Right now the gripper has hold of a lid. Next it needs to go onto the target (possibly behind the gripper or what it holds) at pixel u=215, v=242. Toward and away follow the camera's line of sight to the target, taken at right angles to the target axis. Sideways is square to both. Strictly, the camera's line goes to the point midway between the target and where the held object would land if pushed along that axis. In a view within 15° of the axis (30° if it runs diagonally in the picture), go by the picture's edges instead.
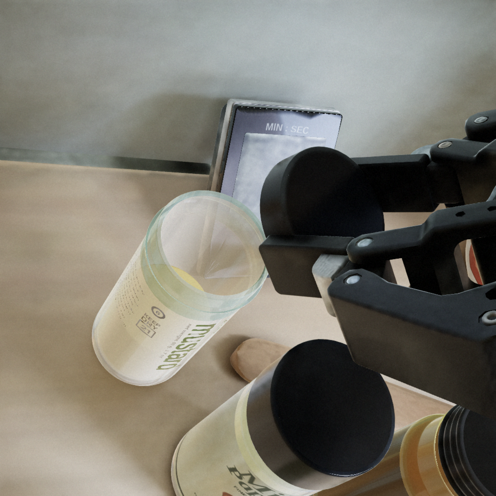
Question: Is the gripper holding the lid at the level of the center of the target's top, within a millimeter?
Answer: no
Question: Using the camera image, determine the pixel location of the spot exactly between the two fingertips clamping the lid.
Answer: (305,222)
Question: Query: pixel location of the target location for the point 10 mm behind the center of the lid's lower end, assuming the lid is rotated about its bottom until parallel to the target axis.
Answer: (326,207)
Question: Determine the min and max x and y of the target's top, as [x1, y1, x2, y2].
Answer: [156, 188, 272, 300]
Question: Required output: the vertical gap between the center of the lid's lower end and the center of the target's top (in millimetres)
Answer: 13.9 mm
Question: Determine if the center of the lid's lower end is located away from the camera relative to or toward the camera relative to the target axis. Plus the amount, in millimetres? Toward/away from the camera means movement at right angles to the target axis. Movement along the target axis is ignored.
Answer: away, 27.5 mm
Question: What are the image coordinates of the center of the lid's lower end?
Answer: (314,220)
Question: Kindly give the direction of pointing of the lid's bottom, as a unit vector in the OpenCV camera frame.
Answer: [-0.58, 0.25, 0.78]
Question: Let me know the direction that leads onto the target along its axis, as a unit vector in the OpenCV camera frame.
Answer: [-0.39, 0.45, 0.80]
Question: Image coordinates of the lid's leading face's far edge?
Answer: (345,182)
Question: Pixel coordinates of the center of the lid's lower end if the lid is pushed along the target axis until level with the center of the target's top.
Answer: (297,237)
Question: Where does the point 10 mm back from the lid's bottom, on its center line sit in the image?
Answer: (331,213)
